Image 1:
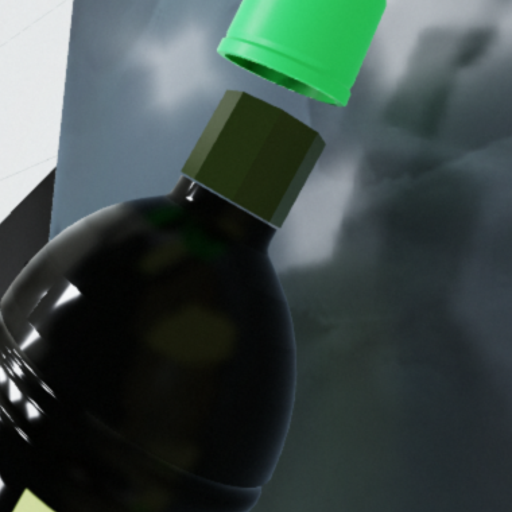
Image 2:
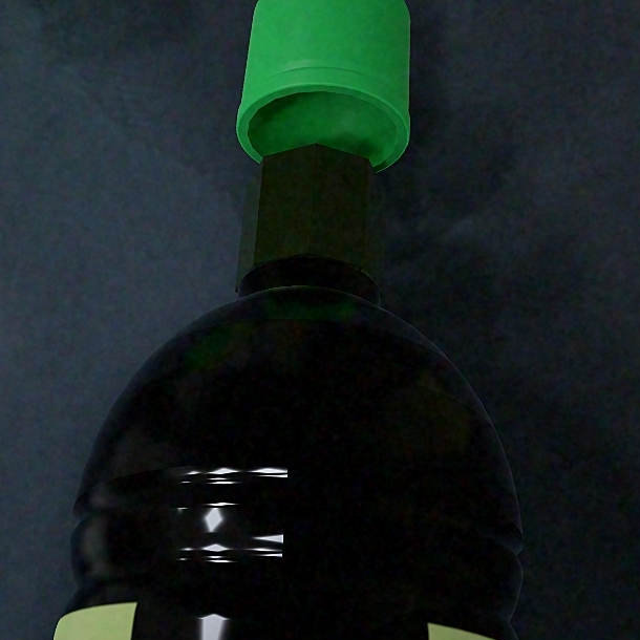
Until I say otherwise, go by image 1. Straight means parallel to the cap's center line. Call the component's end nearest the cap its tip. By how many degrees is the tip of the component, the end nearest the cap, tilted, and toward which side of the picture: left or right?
4° to the right
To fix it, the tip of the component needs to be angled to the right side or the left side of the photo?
It needs to be angled to the left side.
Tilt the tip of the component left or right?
Left
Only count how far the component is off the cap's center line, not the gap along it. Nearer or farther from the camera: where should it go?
nearer
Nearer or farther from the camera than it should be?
farther
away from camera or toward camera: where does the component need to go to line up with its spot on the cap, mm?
toward camera, 3.8 mm
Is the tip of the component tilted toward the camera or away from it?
away
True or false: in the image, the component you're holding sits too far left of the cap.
False
